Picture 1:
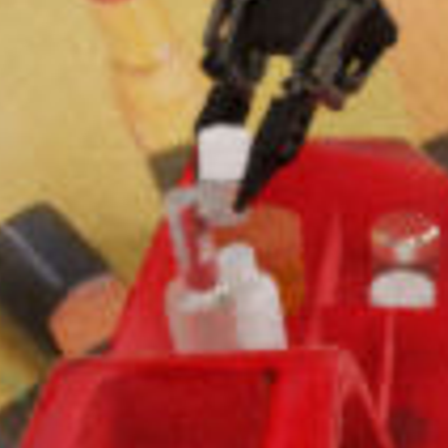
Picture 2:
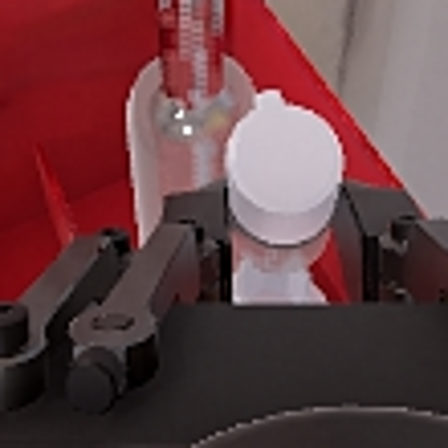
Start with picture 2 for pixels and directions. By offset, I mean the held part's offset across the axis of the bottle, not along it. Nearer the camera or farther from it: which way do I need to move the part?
Nearer the camera.

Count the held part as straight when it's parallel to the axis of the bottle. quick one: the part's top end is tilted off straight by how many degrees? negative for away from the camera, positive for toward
+15°

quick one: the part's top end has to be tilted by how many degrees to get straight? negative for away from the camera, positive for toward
-15°
